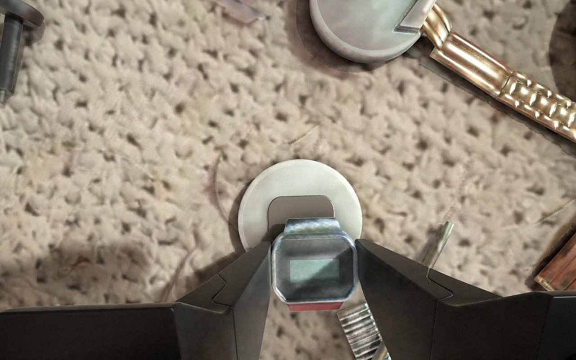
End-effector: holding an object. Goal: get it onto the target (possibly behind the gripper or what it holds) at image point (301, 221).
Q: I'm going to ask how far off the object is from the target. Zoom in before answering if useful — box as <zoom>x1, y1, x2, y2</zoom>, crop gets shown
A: <zoom>220, 120, 440, 340</zoom>
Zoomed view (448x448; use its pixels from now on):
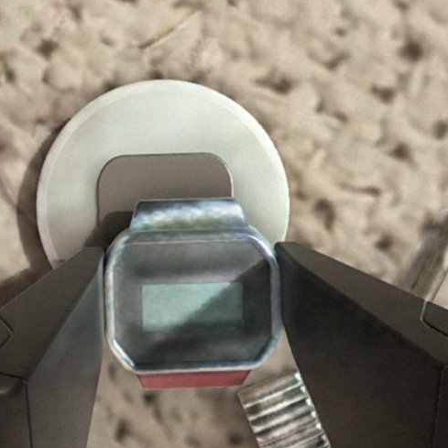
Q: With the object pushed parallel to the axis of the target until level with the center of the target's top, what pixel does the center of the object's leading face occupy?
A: [186, 279]
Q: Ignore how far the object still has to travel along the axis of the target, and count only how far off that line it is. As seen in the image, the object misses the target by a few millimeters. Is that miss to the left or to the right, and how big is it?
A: To the right, 4.4 mm
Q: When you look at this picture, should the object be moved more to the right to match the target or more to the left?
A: left
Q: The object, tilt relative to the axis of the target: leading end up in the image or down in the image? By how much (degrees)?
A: 0°
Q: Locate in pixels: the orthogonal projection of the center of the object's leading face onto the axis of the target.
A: [167, 211]
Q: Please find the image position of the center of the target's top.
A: [165, 205]
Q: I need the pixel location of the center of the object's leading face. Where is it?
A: [188, 290]
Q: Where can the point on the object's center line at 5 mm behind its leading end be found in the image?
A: [191, 298]
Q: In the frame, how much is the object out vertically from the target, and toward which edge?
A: 16.3 mm, toward the bottom edge
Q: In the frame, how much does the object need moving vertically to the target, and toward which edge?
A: 16.3 mm, toward the top edge
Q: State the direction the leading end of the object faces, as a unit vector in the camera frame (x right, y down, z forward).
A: [0.00, -0.02, 1.00]
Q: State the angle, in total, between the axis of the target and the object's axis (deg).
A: 1
